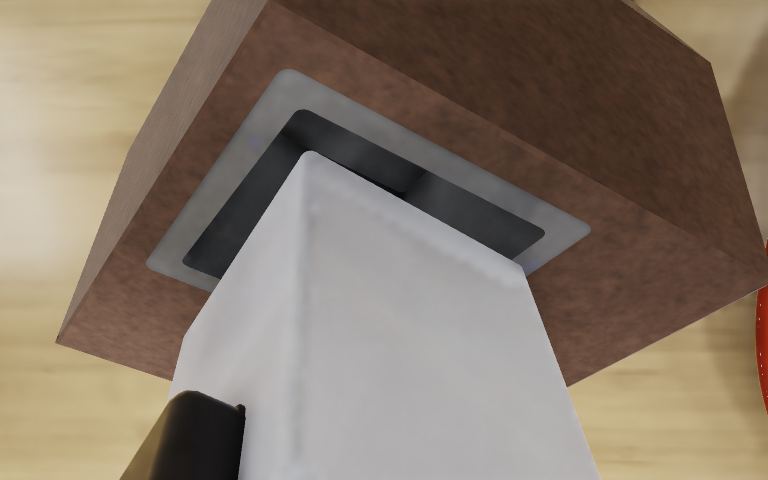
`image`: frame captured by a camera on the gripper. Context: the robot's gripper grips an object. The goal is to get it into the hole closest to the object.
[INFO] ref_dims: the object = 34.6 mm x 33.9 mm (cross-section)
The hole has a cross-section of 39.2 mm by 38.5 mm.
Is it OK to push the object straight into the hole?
Not yet. Swing the object's tail end 5° left and 21° away from the camera, pivoting on its leading end. Then push it straight in.

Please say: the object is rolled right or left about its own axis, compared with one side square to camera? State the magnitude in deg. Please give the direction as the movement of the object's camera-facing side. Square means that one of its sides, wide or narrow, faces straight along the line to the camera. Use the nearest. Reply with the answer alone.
right, 34°
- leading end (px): (350, 302)
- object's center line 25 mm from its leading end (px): (355, 437)
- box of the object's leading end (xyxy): [181, 144, 525, 426]
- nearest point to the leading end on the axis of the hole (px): (348, 299)
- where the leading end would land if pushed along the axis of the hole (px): (356, 251)
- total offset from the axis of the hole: 1 mm
